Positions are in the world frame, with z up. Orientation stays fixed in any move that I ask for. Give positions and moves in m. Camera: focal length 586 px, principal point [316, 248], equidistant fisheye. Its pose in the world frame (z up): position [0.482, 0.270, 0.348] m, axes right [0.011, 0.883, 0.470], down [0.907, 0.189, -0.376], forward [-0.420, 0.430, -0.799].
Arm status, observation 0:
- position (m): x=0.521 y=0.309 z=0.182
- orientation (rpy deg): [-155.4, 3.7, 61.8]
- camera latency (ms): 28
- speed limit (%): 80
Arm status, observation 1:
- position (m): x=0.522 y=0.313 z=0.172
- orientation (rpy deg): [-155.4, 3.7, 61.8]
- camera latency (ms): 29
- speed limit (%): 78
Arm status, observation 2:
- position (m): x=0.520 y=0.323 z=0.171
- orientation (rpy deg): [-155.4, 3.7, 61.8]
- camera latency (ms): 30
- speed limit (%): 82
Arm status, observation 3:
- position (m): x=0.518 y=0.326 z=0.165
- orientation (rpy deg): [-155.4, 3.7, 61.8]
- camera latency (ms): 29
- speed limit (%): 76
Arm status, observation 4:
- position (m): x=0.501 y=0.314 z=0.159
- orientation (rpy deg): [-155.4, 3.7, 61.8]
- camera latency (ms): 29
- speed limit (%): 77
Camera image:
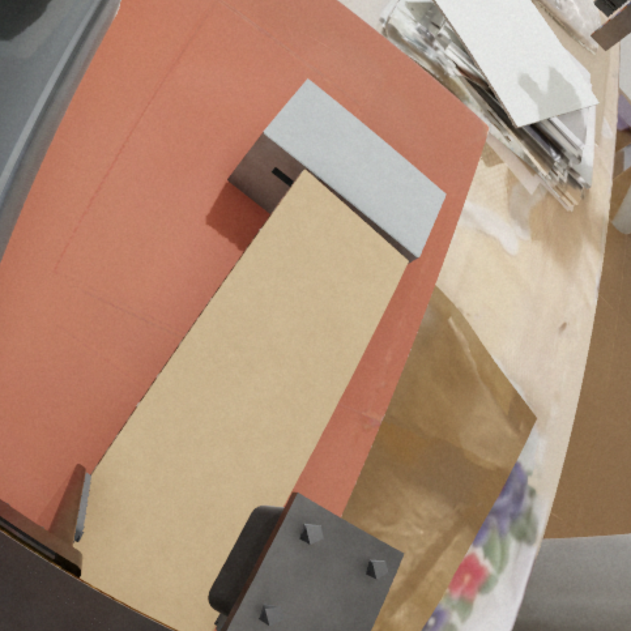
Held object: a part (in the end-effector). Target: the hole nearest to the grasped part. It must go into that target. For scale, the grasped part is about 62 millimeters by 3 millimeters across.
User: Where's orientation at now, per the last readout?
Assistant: [-155.4, 3.7, 61.8]

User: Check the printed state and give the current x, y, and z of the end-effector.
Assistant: x=0.501 y=0.314 z=0.159

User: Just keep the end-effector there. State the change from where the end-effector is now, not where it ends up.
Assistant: x=0.000 y=0.000 z=0.000
